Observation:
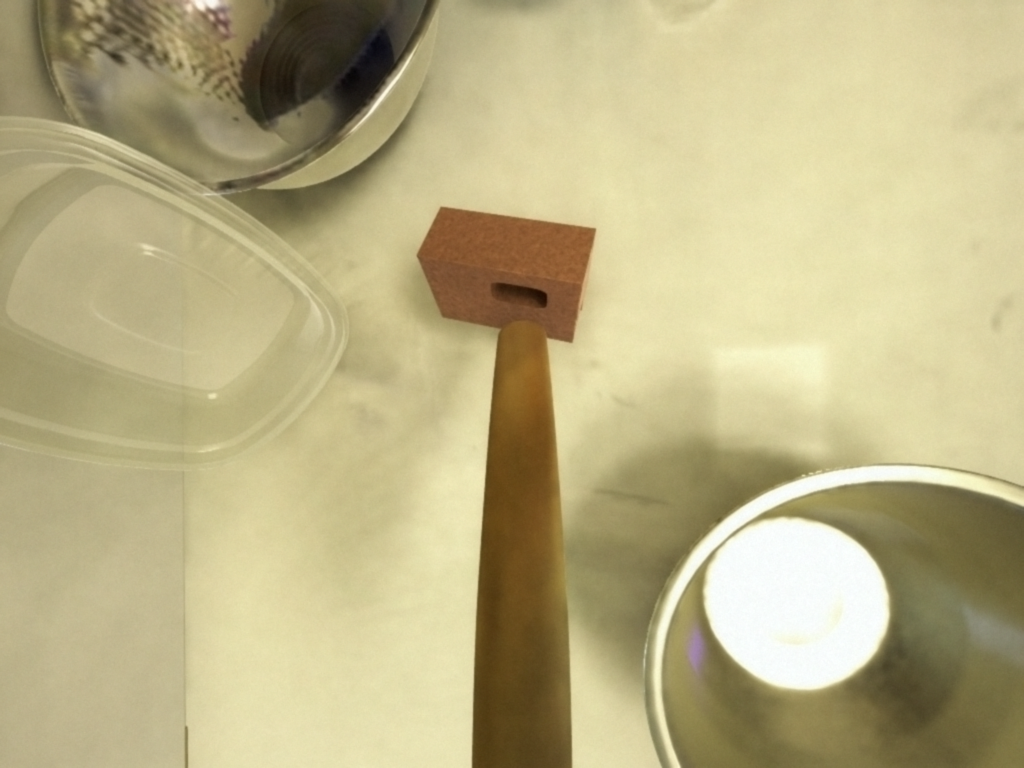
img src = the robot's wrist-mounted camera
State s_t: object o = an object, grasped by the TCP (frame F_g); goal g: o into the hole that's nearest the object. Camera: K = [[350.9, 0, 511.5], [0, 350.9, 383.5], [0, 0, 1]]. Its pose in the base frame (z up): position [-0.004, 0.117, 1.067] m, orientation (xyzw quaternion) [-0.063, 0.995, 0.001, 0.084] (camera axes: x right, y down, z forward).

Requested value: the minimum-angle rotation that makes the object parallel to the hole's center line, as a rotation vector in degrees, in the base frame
[-11, 7, -13]
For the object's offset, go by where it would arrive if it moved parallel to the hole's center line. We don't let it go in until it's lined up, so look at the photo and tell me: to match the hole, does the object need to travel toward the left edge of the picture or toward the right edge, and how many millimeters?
Toward the left edge, 6.0 mm
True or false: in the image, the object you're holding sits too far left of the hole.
False
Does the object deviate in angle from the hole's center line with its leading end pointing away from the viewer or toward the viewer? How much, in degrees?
Away, 15 deg
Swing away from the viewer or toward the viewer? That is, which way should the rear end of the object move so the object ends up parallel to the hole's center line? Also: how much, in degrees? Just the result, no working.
Away, 15 deg
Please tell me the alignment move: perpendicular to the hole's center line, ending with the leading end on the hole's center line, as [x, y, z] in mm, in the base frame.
[5.8, -1.2, 1.3]
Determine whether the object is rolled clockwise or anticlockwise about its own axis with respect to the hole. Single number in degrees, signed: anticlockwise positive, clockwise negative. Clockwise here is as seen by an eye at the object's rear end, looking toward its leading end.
2
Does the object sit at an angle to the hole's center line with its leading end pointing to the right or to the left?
Left
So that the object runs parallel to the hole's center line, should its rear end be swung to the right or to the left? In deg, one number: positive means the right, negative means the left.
-12
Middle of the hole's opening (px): [518, 295]
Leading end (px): [522, 328]
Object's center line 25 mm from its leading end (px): [522, 372]
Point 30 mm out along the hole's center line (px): [500, 350]
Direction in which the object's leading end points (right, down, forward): [0.02, -0.81, 0.59]
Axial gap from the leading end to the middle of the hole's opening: 15.9 mm
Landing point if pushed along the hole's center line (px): [531, 299]
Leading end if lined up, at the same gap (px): [509, 323]
